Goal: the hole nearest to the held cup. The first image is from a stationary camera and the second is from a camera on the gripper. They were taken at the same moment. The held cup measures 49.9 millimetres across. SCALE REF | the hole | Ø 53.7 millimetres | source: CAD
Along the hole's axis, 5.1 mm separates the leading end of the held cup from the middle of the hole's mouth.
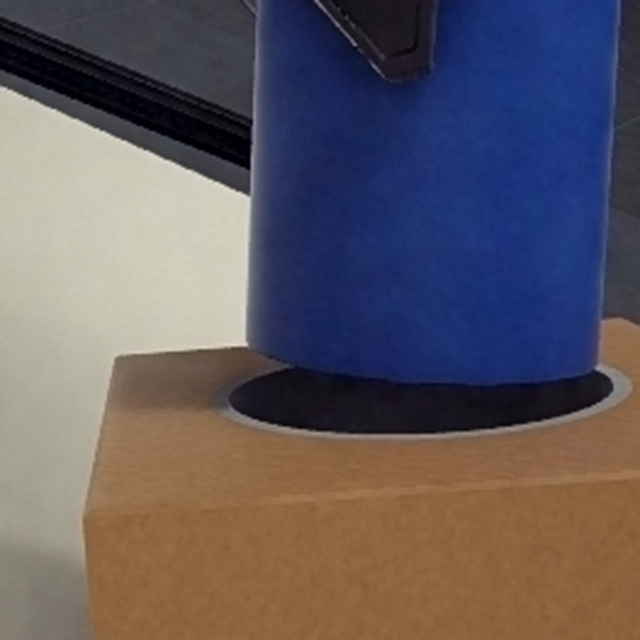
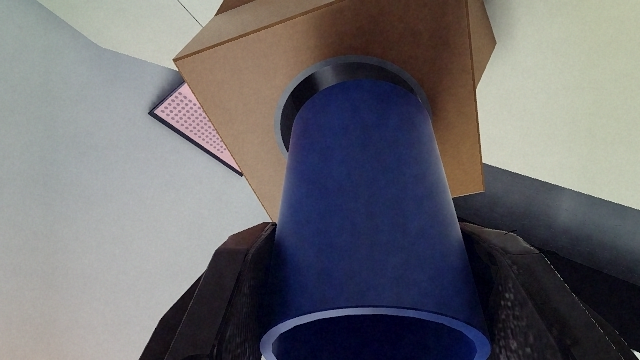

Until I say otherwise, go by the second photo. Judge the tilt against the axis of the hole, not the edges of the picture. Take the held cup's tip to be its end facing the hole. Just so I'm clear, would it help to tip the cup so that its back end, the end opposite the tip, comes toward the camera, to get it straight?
Yes
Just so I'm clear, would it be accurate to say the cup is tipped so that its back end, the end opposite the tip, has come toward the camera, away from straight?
No
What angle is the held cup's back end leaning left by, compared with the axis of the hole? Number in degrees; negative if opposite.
-1
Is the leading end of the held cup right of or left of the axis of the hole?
Right
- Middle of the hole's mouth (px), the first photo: (416, 387)
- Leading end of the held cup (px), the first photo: (417, 348)
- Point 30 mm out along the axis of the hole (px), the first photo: (402, 180)
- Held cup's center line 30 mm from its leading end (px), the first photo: (427, 142)
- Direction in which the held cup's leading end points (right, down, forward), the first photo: [-0.03, 1.00, 0.09]
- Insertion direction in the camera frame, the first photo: [0.08, 0.99, 0.08]
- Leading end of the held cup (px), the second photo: (360, 140)
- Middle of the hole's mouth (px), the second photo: (351, 132)
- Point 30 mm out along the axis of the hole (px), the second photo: (351, 184)
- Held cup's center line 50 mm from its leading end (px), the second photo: (366, 261)
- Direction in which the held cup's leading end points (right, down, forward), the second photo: [0.04, -0.72, 0.69]
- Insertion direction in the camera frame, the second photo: [0.07, -0.64, 0.76]
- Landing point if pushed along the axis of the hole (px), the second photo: (360, 132)
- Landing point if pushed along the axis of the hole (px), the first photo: (419, 383)
